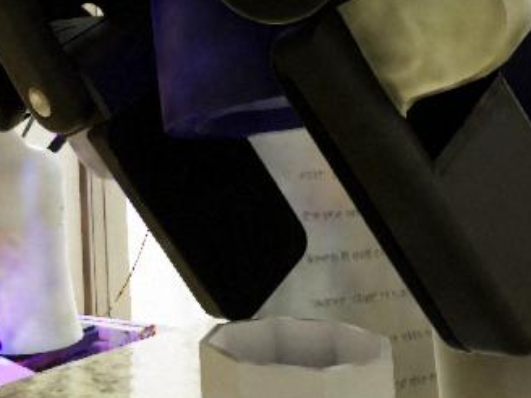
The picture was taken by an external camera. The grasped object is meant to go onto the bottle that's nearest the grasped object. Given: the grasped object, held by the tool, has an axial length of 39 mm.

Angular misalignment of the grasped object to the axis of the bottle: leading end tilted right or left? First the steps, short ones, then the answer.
Leading end at [294, 117]
10 mm back along its center line: [283, 46]
If it were straight, that would be at [289, 44]
The difference has a component of 6.7 px left
At about 7.73 px/mm, that's 6.7 / 7.73 = 0.9 mm
Its top leans asin(0.9 / 10) = 5° that way, so its leading end points right
Answer: right
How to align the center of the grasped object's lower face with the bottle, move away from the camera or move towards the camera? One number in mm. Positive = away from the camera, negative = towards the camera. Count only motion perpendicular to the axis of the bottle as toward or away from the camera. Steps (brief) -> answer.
Leading end at [294, 117], bottle at [293, 339]
Gap along the axis ≈ 28.6 mm
Pushed straight on, it lands at [309, 333]
Its miss has a component of 7.1 px away from the camera
Scale that way ≈ 2.19 px/mm
Offset = 7.1 / 2.19 = 3.2 mm
Answer: -3.2
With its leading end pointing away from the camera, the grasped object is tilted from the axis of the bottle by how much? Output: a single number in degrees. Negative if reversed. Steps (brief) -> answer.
If it were straight, the grasped object would be seen about 95° from end-on
It's seen about 98° from end-on
Its top leans 98 - 95 = 3° away from the camera, so its leading end points towards the camera
Answer: -3
